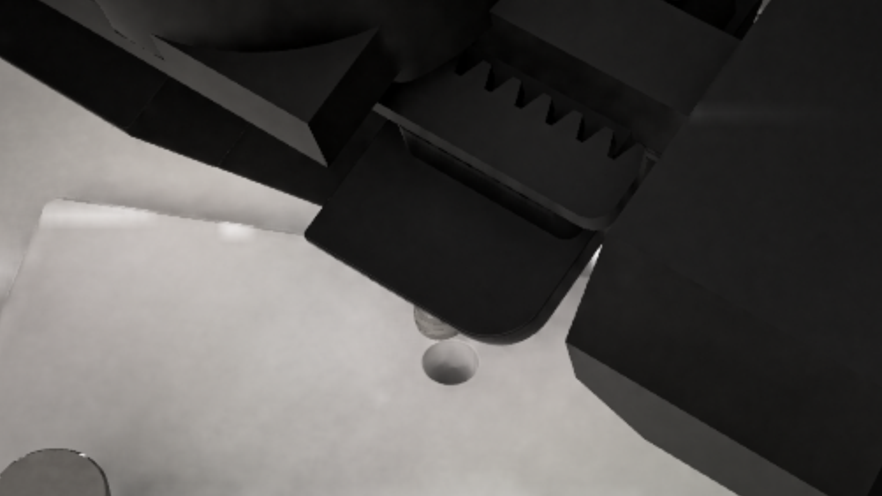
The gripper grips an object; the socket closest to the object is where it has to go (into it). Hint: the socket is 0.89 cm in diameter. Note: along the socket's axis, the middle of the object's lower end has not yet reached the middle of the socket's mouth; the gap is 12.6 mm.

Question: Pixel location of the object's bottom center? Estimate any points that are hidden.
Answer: (440, 319)
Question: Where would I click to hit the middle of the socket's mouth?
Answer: (450, 361)
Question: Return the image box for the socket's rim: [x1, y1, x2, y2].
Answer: [422, 339, 478, 383]
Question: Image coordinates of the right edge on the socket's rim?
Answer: (478, 361)
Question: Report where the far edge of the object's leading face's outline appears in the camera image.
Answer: (440, 299)
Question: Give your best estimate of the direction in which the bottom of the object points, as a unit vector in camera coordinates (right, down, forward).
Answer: [0.01, 0.62, 0.78]
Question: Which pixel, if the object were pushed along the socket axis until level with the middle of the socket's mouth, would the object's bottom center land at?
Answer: (440, 367)
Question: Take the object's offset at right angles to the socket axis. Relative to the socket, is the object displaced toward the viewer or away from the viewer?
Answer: Toward the viewer
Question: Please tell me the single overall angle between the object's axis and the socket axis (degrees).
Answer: 0 degrees
